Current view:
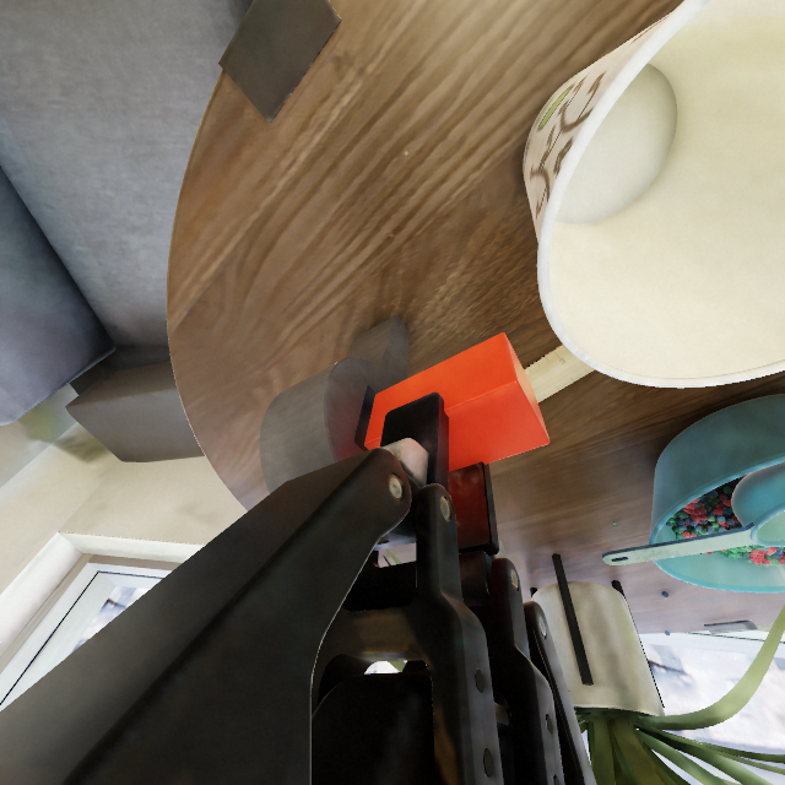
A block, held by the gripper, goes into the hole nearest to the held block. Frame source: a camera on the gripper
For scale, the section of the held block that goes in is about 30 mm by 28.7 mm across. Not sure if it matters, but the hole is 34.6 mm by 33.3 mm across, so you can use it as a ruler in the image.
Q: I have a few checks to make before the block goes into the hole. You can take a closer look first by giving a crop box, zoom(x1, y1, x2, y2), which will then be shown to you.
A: zoom(300, 270, 630, 600)
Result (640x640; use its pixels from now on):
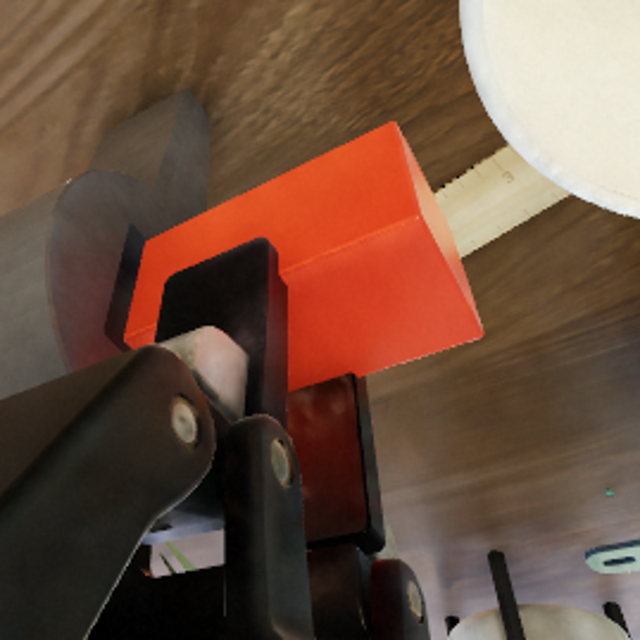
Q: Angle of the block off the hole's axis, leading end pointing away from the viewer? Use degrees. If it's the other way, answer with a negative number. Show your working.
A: If it were straight, the block would be seen about 61° from end-on
It's seen about 62° from end-on
Its rear end leans 62 - 61 = 1° away from the viewer, so its leading end points toward the viewer
So: -1
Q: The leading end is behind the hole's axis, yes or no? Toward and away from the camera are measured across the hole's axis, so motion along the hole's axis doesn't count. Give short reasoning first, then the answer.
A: Leading end at [173, 331], hole at [164, 322]
Gap along the axis ≈ 4.6 mm
Pushed straight in, it lands at [155, 338]
Its miss has a component of 13.8 px toward the viewer
Scale that way ≈ 2.31 px/mm
Offset = 13.8 / 2.31 = 6.0 mm
So: no
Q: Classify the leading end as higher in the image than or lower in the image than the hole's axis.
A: lower
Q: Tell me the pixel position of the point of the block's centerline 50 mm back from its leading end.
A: [405, 246]
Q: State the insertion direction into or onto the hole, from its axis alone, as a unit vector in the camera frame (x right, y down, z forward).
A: [-0.82, 0.36, 0.43]
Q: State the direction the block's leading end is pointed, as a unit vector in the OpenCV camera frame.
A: [-0.83, 0.36, 0.42]
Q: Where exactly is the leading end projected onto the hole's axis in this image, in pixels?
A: [182, 315]
